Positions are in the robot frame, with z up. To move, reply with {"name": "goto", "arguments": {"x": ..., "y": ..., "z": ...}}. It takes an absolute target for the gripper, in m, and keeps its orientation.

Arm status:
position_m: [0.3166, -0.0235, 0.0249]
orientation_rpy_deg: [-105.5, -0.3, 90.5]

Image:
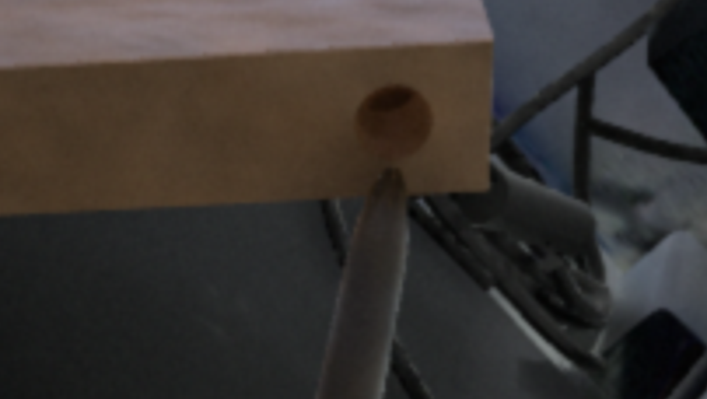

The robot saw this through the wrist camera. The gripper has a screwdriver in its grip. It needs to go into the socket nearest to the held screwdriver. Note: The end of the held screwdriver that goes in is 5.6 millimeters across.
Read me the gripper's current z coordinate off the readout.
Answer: 0.0249

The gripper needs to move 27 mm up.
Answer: {"name": "goto", "arguments": {"x": 0.3166, "y": -0.0235, "z": 0.0519}}
